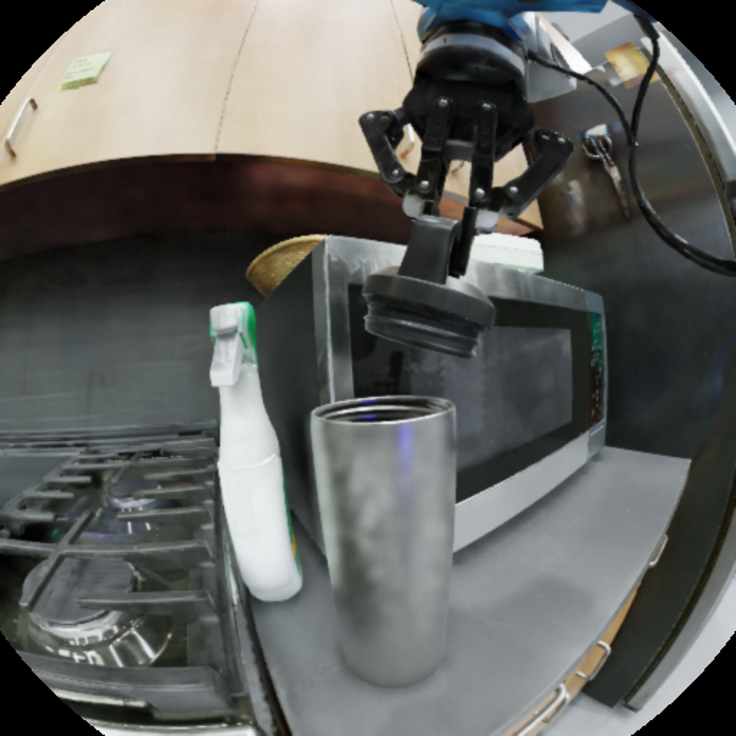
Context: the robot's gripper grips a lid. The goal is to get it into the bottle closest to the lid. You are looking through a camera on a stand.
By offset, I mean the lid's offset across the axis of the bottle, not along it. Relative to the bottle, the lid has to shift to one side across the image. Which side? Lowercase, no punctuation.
left

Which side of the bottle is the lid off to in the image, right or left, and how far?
Right, 21 mm

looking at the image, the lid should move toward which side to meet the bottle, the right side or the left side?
the left side

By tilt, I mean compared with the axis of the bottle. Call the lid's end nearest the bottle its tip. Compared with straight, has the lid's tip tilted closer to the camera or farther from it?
Farther from the camera.

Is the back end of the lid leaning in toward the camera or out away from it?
toward

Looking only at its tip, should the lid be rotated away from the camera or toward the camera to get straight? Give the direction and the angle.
Toward the camera, 4.7°

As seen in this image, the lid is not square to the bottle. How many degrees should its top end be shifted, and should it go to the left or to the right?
18.8 degrees, to the left

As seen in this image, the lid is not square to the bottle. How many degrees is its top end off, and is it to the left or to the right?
18.8 degrees, to the right

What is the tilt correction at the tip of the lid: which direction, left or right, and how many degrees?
Right, 18.8°

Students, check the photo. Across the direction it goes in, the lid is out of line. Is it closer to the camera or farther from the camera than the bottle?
Farther

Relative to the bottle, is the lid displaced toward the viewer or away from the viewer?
Away from the viewer
